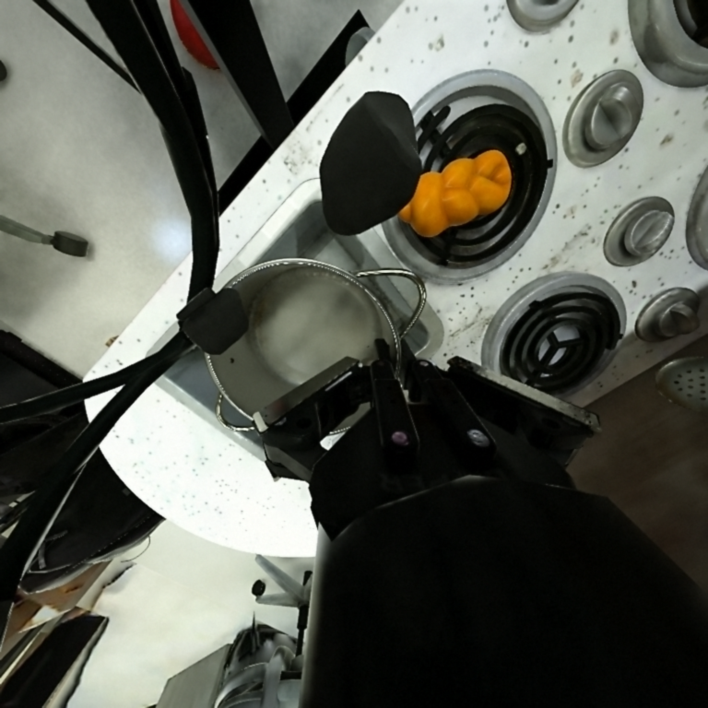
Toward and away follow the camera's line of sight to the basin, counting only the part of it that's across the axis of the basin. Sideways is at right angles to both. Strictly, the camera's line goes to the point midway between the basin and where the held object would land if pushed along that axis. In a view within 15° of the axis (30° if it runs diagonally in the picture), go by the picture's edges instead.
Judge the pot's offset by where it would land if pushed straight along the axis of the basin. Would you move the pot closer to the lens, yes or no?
No

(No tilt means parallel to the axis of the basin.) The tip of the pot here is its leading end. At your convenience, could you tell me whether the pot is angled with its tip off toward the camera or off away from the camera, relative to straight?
Toward

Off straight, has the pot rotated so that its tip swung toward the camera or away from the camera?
Toward the camera

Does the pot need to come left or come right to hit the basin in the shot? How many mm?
Left, 9 mm

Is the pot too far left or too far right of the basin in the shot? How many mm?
Right, 9 mm
